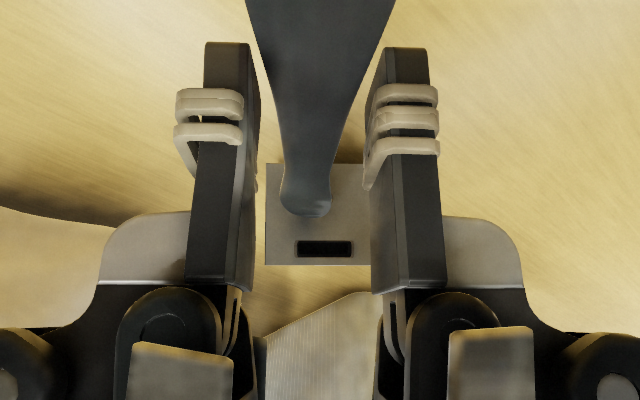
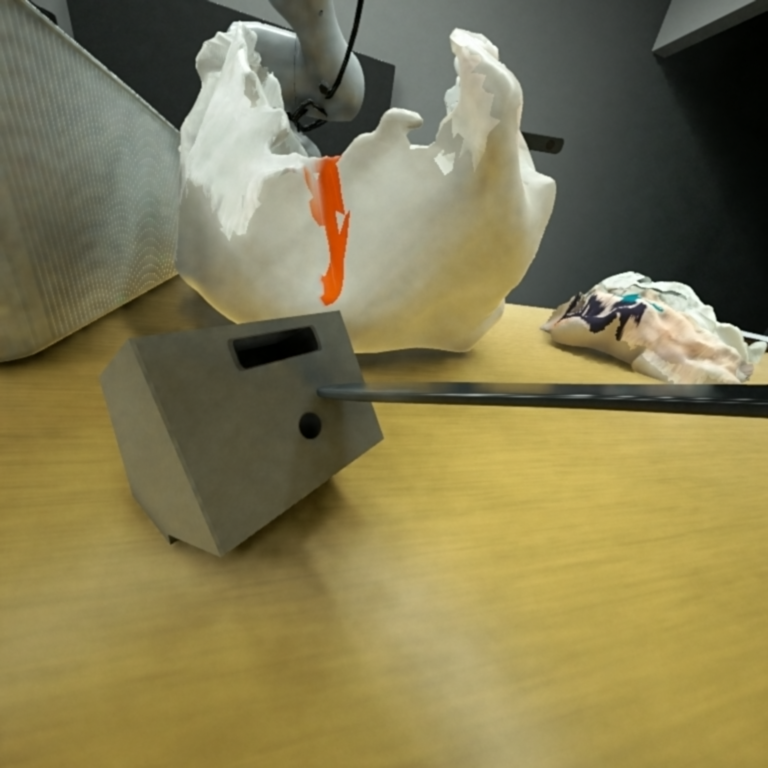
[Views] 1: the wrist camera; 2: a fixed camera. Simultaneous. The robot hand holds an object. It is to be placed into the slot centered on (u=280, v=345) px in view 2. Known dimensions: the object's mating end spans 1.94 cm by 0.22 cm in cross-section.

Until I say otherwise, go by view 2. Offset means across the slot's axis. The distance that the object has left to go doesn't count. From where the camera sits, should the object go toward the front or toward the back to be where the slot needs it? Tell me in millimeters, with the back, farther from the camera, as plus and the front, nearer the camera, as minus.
-7.8 mm
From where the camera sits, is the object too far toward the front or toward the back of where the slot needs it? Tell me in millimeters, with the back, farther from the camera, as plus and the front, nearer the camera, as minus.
+7.8 mm
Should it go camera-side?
Yes.
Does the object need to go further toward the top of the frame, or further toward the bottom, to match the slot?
Further toward the top
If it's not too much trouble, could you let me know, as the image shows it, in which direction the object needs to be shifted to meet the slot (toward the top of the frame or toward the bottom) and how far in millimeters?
Toward the top of the frame, 15.4 mm
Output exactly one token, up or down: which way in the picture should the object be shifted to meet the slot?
up
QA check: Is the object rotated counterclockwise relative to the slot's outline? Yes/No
No
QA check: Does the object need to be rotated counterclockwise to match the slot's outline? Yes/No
Yes
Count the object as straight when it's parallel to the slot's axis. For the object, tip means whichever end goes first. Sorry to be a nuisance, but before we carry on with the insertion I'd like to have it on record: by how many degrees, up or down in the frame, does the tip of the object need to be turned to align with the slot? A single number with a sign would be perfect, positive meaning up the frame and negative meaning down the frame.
-11°
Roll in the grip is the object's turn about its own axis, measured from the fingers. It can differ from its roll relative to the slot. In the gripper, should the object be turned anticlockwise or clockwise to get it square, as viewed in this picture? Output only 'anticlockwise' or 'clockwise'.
anticlockwise
